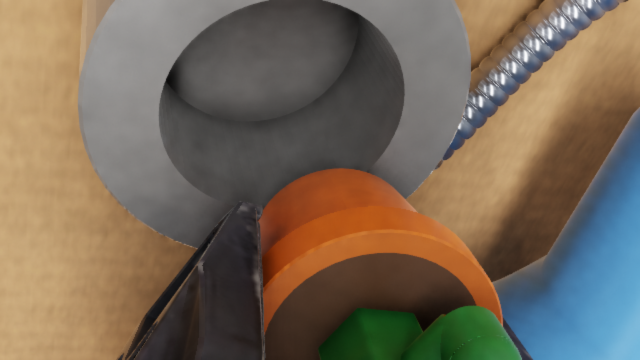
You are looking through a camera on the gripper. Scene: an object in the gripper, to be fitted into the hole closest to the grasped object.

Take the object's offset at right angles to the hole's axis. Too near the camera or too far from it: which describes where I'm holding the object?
Too far from it.
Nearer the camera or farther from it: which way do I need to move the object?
Nearer the camera.
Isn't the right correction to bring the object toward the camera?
Yes
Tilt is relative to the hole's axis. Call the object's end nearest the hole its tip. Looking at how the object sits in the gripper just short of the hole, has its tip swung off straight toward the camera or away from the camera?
Its tip has swung 15° away from the camera.
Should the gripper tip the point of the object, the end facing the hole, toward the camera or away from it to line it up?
Toward the camera
